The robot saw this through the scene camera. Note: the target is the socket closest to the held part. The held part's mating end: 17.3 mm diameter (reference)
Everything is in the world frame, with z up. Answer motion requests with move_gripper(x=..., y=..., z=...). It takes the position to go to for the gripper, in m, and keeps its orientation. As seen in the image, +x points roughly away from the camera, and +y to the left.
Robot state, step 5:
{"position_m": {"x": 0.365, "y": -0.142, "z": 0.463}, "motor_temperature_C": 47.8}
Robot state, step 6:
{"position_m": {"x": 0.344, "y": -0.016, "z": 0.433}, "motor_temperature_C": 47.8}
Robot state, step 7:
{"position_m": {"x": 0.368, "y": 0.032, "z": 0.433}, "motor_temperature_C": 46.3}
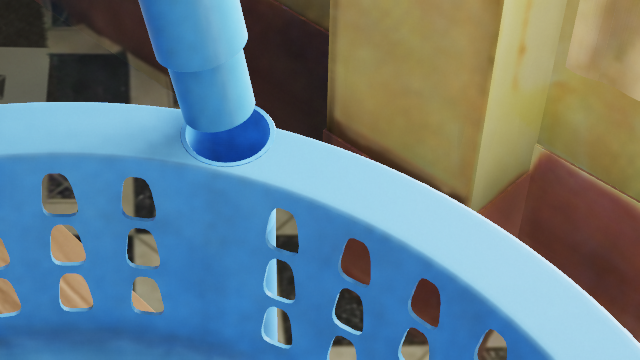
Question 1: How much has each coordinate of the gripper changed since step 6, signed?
{"x": 0.024, "y": 0.048, "z": 0.000}
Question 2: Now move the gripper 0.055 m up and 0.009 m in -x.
move_gripper(x=0.359, y=0.032, z=0.488)
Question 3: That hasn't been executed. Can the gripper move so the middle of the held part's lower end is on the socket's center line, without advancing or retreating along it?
move_gripper(x=0.367, y=0.030, z=0.433)
